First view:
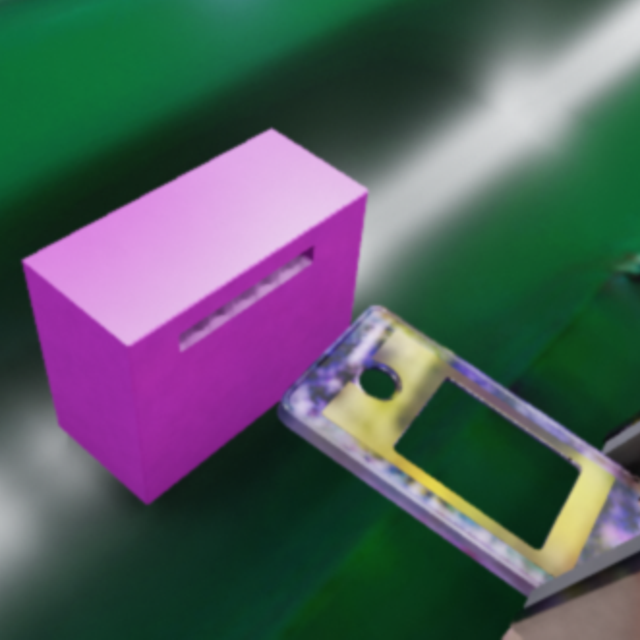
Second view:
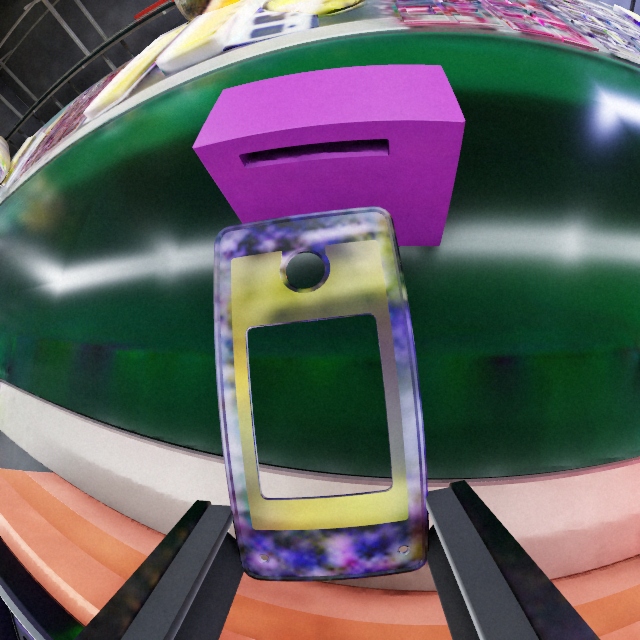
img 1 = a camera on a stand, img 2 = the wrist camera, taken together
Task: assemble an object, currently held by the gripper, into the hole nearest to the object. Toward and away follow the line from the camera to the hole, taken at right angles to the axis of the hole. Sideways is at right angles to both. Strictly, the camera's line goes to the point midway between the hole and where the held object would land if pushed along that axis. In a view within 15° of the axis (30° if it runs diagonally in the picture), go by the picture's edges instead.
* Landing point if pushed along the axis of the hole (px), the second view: (310, 152)
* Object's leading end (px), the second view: (301, 218)
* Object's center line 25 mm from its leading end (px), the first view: (399, 403)
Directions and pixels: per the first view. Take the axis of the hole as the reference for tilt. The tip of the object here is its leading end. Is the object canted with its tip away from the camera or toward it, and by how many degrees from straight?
Tip toward the camera, 12°
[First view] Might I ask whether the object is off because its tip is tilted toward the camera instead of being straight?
Yes
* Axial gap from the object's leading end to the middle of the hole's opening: 0.0301 m
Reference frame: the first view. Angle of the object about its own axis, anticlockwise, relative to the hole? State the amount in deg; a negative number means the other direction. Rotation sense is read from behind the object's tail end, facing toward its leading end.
-7
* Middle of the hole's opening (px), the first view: (250, 296)
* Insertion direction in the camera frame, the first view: [-0.78, -0.52, 0.35]
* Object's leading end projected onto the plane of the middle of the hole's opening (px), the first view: (249, 297)
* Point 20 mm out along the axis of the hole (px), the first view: (300, 332)
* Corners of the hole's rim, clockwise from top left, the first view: (178, 334), (314, 244), (312, 262), (179, 353)
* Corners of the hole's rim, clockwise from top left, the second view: (238, 154), (389, 138), (389, 155), (245, 168)
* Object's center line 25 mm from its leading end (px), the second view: (308, 300)
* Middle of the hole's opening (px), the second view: (312, 152)
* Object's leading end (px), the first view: (326, 353)
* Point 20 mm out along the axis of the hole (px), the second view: (306, 193)
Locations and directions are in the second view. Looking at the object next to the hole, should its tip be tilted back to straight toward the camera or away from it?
Its tip should be tilted back away from the camera.
